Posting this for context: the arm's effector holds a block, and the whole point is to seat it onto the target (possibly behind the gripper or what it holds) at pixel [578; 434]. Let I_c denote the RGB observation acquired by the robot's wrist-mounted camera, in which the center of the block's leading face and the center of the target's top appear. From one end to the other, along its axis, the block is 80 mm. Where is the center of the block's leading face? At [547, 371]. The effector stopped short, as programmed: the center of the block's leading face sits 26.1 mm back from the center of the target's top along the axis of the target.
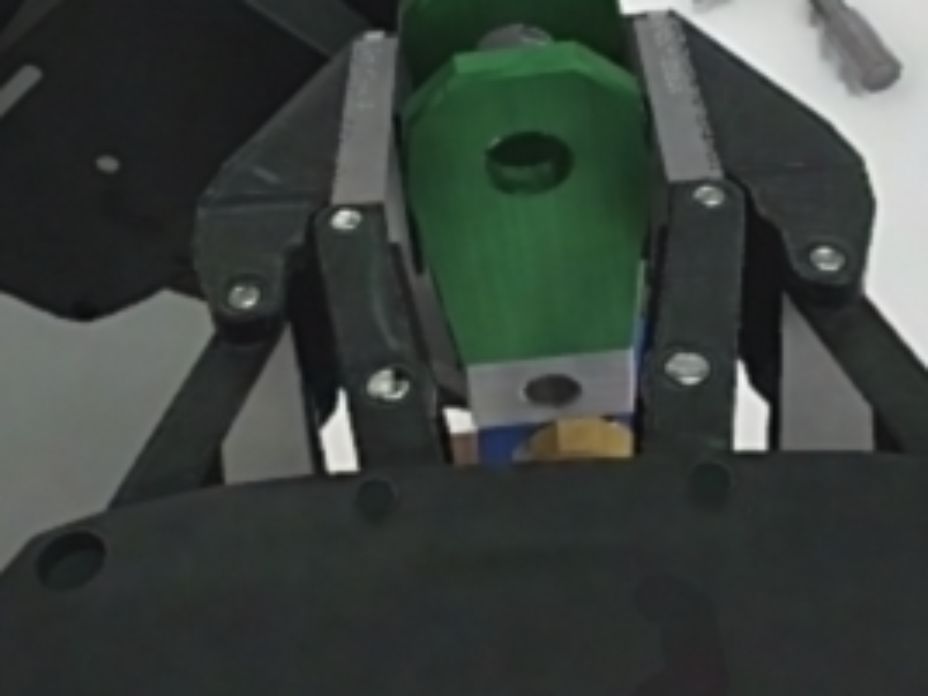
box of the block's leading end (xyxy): [465, 314, 635, 431]
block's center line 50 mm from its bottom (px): [526, 168]
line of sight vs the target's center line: 31 degrees
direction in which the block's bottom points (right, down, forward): [0.12, 0.70, 0.70]
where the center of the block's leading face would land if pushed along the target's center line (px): [557, 453]
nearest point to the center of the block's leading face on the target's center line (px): [570, 351]
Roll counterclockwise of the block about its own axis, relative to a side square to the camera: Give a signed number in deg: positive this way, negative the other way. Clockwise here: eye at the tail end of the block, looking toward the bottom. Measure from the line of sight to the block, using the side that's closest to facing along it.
1
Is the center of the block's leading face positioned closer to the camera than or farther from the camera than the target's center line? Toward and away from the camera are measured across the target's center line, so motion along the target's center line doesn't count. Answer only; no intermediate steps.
closer
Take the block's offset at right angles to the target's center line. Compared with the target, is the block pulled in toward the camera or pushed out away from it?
Pulled in
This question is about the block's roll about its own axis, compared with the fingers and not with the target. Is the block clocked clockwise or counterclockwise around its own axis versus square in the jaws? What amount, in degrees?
counterclockwise, 2 degrees
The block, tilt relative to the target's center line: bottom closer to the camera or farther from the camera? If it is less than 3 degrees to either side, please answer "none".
none
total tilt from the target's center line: 1 degree
